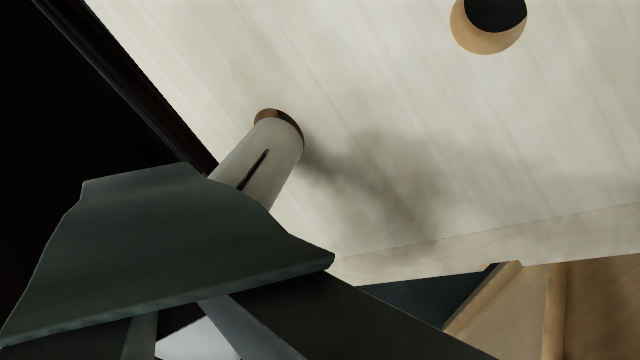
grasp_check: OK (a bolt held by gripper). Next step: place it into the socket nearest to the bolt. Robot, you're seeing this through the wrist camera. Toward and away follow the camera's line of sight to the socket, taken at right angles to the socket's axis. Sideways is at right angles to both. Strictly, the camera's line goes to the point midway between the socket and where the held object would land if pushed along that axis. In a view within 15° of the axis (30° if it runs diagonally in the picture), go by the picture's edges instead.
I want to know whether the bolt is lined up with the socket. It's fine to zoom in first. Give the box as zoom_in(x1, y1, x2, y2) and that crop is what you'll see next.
zoom_in(190, 90, 360, 260)
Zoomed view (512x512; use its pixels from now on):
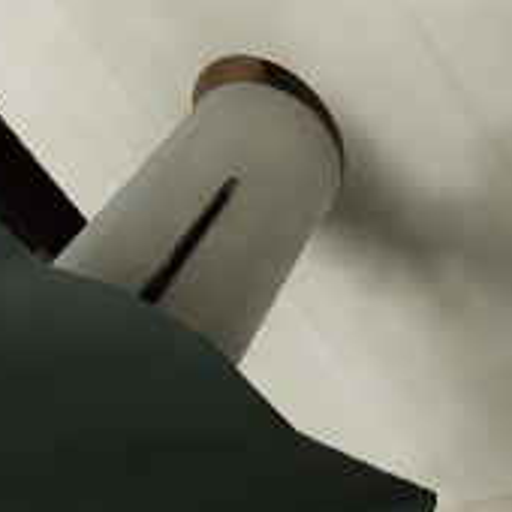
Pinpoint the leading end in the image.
(265, 151)
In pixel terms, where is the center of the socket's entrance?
(266, 135)
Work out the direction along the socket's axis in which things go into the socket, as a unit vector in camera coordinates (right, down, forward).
[0.45, -0.58, 0.68]
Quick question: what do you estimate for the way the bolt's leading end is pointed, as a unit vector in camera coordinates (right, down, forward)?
[0.32, -0.61, 0.72]
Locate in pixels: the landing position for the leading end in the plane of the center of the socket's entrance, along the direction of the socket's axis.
(279, 138)
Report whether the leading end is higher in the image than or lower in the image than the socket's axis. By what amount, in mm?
1 mm lower
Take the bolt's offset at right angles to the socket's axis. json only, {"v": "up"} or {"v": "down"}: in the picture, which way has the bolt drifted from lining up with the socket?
{"v": "down"}
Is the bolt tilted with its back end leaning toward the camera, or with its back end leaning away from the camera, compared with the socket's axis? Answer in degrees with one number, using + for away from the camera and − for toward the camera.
-6
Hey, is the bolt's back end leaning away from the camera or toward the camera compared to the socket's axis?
Toward
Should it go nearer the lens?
No
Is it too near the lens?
Yes
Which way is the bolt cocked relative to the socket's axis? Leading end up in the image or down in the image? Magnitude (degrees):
6° up
